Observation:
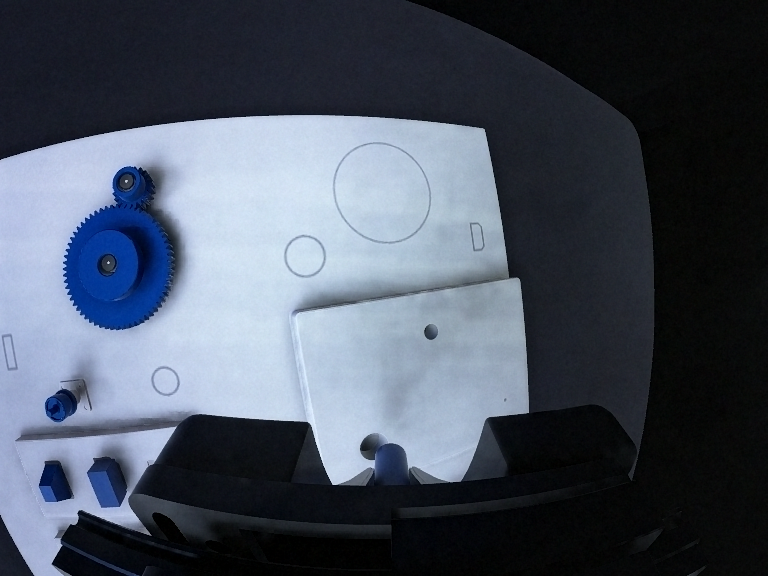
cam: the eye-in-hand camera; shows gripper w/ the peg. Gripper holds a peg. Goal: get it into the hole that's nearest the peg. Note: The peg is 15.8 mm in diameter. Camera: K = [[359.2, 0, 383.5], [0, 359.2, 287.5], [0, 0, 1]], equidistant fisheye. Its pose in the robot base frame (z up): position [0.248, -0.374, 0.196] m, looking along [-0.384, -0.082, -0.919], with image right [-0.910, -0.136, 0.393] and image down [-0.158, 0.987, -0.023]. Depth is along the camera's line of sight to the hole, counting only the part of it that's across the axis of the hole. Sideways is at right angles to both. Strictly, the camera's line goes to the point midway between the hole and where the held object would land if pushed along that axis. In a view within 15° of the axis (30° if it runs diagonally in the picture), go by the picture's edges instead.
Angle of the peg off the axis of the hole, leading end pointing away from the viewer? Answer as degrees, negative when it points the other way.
16
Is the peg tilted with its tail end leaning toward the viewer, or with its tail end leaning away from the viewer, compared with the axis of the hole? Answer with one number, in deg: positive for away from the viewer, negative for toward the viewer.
-16
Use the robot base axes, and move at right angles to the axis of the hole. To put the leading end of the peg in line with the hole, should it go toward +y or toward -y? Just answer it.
+y
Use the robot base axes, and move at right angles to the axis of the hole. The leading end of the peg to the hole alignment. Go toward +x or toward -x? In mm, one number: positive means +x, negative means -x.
-0.6
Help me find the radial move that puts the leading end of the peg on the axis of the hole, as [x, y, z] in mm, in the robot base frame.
[-0.6, 3.4, 0.0]
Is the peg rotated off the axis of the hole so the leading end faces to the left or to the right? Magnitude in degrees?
17 deg right
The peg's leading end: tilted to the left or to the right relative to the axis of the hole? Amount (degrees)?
17 deg right
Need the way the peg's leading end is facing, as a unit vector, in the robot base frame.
[-0.39, -0.05, -0.92]
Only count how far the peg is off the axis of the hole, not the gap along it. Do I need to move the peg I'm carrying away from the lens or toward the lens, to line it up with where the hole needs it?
I need to move it away from the lens.
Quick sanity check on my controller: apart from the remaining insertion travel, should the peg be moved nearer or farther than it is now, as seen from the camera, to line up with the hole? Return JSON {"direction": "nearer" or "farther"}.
{"direction": "farther"}
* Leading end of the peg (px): [390, 456]
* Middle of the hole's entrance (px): [374, 446]
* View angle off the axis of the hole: 32 deg
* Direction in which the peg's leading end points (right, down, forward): [0.00, 0.04, 1.00]
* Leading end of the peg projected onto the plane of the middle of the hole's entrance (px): [374, 441]
